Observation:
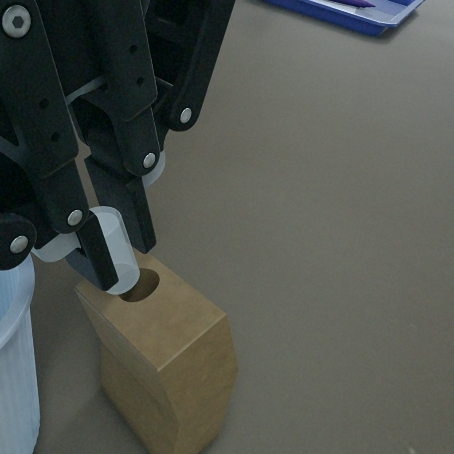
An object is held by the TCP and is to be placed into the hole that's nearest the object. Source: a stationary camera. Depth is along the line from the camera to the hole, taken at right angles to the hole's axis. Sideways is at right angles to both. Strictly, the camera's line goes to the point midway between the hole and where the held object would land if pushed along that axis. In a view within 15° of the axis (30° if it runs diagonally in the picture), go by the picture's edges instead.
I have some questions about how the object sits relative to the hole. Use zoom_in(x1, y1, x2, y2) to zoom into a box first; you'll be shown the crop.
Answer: zoom_in(30, 170, 200, 340)
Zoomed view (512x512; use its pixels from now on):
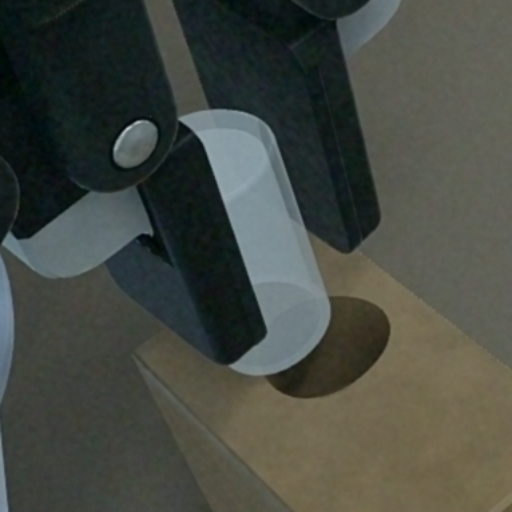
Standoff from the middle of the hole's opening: 3.6 mm
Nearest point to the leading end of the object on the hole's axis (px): [316, 325]
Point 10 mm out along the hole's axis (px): [303, 292]
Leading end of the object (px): [269, 322]
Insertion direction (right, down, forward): [0.13, 0.73, 0.67]

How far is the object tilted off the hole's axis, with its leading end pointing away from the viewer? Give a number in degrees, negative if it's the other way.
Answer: 10

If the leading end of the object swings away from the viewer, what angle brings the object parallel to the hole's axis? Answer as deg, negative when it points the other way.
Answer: -10

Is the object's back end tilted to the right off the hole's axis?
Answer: Yes

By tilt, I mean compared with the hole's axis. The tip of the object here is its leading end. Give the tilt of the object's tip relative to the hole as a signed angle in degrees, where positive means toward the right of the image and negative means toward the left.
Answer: -2°

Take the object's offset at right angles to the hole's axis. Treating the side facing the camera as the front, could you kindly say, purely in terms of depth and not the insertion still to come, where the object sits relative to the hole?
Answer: Behind it

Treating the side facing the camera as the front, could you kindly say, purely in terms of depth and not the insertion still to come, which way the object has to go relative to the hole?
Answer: Toward the front
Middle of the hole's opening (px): [322, 343]

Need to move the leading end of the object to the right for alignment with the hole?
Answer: Yes

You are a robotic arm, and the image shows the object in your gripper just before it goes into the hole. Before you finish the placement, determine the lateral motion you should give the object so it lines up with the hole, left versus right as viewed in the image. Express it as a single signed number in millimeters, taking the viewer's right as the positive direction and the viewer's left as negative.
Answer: +5.4 mm
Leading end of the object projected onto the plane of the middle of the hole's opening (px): [276, 340]
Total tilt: 10 degrees
